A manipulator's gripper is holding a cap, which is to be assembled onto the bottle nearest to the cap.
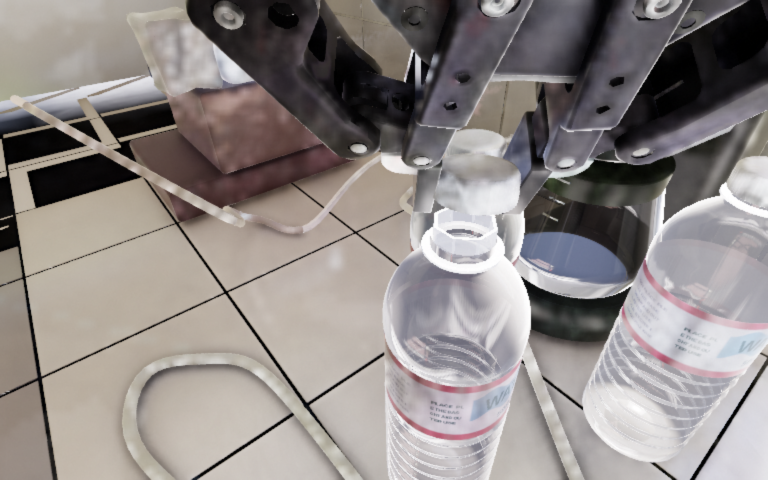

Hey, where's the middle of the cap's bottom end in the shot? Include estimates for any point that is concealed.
[474, 196]
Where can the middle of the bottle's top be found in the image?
[465, 221]
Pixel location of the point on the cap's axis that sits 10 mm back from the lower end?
[477, 170]
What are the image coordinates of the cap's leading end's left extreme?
[432, 192]
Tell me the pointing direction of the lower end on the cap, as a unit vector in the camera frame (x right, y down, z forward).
[-0.02, 0.86, 0.51]
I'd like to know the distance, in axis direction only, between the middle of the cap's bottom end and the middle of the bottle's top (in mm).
10.8
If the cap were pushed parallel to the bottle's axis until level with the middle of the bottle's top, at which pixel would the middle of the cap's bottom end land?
[470, 221]
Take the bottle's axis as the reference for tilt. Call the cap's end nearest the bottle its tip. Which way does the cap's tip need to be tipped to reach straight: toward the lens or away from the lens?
Away from the lens, by 6°.
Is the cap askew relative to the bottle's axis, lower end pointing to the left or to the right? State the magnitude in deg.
1° left
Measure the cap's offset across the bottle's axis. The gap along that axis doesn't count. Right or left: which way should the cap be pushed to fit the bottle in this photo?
It should be pushed to the left.
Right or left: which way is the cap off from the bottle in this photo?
It's off to the right.
